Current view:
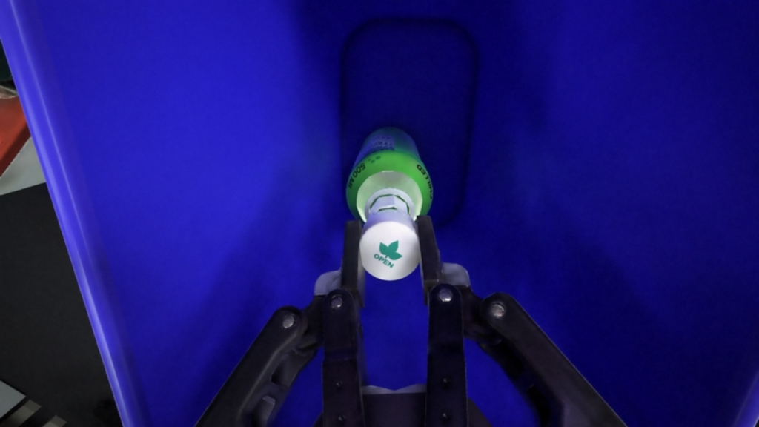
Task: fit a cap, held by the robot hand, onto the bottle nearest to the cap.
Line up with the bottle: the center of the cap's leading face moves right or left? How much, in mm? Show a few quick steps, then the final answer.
Leading end at [390, 236], bottle at [389, 223]
Gap along the axis ≈ 20.2 mm
Pushed straight on, it lands at [390, 221]
Its miss has a component of 0.7 px right
Scale that way ≈ 1.71 px/mm
Offset = 0.7 / 1.71 = 0.4 mm
Answer: Left, 0.4 mm
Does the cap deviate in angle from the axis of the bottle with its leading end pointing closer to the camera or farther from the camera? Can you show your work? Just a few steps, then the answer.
Leading end at [390, 236]
20 mm back along its center line: [389, 251]
If it were straight, that would be at [390, 255]
The difference has a component of 3.9 px closer to the camera
At about 1.91 px/mm, that's 3.9 / 1.91 = 2.0 mm
Its tail end leans asin(2.0 / 20) = 6° that way, so its leading end points farther from the camera
Answer: Farther
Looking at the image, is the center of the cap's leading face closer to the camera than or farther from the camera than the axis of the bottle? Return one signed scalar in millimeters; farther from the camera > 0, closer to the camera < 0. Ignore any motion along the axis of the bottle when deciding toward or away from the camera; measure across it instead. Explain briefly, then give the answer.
Leading end at [390, 236], bottle at [389, 223]
Gap along the axis ≈ 20.2 mm
Pushed straight on, it lands at [390, 221]
Its miss has a component of 2.9 px closer to the camera
Scale that way ≈ 1.57 px/mm
Offset = 2.9 / 1.57 = 1.8 mm
Answer: -1.8
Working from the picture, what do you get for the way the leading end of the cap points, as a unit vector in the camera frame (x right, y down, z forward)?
[0.05, -0.28, 0.96]
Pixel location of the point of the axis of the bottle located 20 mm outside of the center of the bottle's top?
[389, 239]
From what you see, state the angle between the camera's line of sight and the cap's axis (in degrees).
20°
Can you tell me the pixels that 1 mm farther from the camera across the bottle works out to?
1.6
